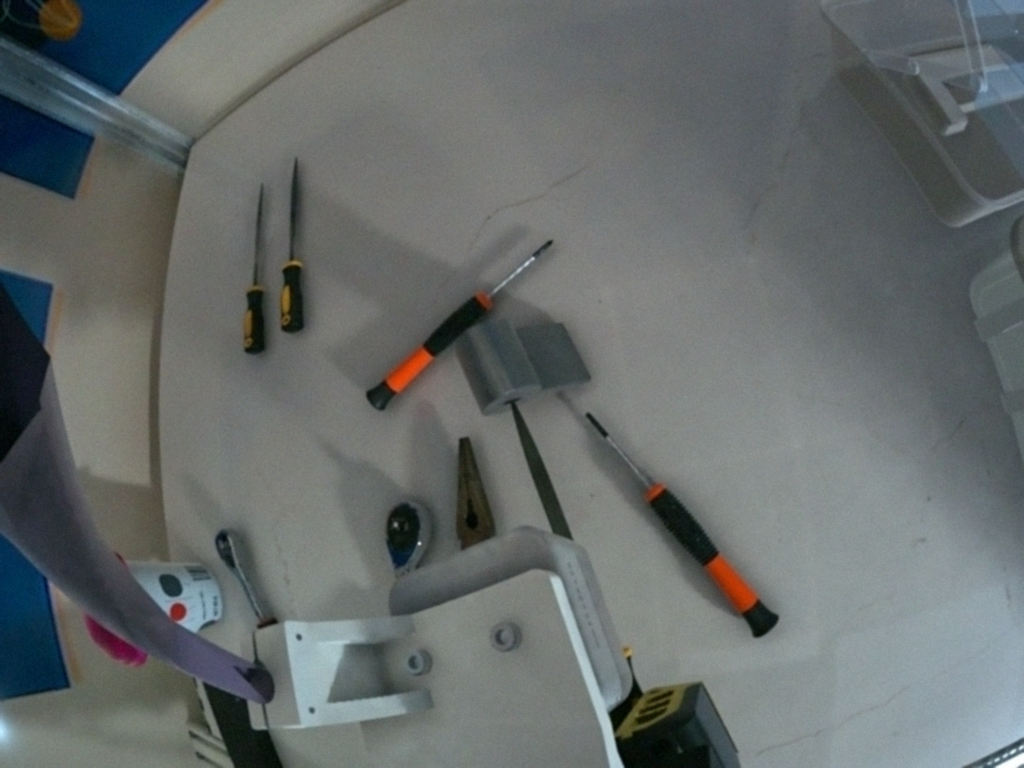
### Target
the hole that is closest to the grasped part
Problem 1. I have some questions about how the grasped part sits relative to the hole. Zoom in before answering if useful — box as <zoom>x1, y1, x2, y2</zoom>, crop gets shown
<zoom>480, 370, 580, 470</zoom>
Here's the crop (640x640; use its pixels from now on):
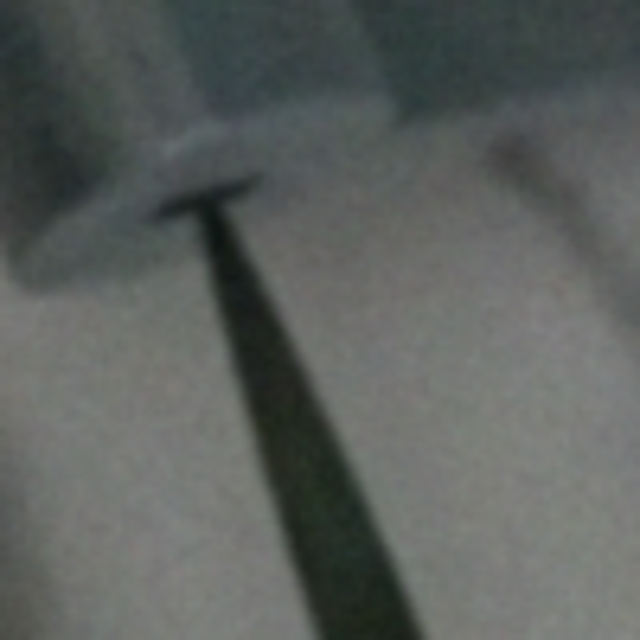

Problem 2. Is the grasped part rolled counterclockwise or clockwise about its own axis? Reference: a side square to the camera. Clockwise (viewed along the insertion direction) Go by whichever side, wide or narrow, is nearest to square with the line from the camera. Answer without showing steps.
clockwise

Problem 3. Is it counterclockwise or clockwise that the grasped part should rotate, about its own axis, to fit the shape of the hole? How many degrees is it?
Hard to tell from this view: somewhere between 19° clockwise and 14° counterclockwise. I'd look again from closer, or from another side.

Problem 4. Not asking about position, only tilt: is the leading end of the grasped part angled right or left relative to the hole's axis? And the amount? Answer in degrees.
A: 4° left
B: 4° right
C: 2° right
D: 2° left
B

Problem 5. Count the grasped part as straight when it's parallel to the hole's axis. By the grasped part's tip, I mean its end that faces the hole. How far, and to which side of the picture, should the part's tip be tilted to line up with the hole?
4° to the left

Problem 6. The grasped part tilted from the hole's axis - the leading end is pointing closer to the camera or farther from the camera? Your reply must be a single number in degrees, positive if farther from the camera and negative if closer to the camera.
+9

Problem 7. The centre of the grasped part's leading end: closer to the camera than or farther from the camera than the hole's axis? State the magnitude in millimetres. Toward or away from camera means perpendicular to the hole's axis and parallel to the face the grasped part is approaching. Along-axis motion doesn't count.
closer, 5.6 mm

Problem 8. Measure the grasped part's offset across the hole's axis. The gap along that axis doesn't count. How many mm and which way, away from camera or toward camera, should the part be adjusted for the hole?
5.6 mm away from the camera.
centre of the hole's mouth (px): (205, 199)
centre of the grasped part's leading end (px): (209, 210)
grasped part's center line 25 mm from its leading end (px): (329, 531)
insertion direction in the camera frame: [-0.41, -0.87, 0.28]
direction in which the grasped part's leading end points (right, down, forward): [-0.32, -0.84, 0.43]
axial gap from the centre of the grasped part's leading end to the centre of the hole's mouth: 2.3 mm
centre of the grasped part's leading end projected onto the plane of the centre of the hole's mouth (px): (196, 182)
